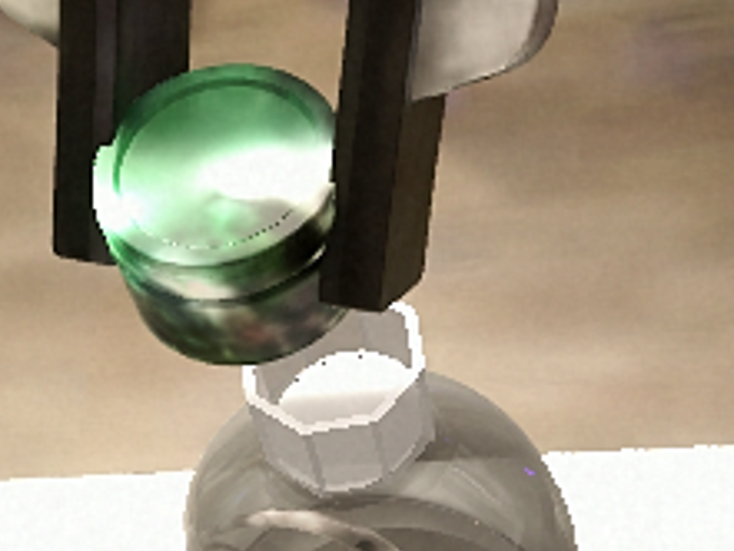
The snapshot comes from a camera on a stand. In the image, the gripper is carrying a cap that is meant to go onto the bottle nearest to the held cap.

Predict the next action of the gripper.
Tilt the cap's tail end 4 deg away from the viewer, pivoting on its bottom. Shift the cap 7 mm to the right and 6 mm toward the viewer. Then guide it straight on.
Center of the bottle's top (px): (330, 354)
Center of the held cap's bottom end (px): (248, 264)
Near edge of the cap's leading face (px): (274, 362)
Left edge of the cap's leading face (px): (132, 298)
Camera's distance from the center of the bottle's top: 18.7 cm
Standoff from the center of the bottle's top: 14 mm
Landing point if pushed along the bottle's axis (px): (269, 332)
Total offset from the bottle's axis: 9 mm
